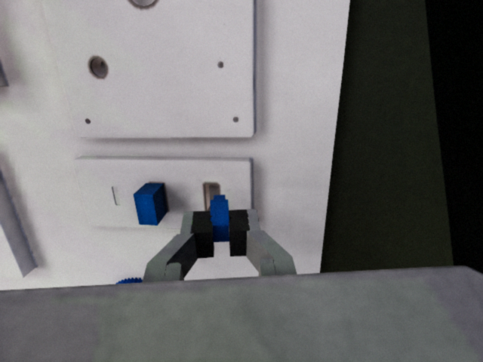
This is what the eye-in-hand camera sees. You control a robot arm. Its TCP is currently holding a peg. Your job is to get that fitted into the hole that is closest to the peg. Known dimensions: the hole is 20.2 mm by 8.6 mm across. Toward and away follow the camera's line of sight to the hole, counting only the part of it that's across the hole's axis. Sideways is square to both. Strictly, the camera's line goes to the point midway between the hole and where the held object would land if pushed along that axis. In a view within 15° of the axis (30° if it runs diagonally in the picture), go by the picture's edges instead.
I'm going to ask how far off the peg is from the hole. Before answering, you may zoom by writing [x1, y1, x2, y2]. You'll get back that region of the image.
[180, 150, 280, 250]
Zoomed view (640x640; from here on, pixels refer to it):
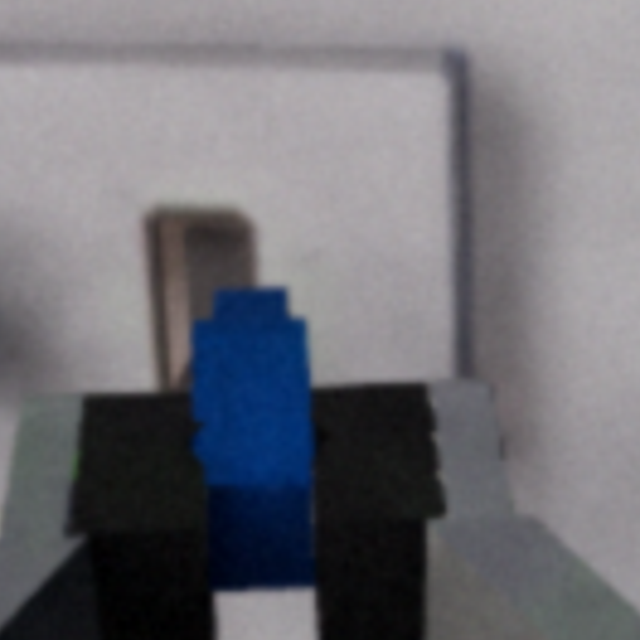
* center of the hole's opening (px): [203, 312]
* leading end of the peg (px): [256, 378]
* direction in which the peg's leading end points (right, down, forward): [-0.07, -0.38, 0.92]
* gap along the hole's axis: 21.7 mm
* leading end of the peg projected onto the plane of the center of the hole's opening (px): [294, 274]
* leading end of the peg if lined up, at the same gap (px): [154, 419]
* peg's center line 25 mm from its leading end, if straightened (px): [199, 536]
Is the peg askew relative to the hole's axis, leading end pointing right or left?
left
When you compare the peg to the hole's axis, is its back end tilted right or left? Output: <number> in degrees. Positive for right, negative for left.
9.2
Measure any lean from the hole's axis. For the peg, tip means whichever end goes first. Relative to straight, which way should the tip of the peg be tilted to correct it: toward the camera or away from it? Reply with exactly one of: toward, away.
toward
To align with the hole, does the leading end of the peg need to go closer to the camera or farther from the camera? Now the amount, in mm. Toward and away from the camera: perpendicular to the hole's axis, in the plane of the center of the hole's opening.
farther, 7.9 mm
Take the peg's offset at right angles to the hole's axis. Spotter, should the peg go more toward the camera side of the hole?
No
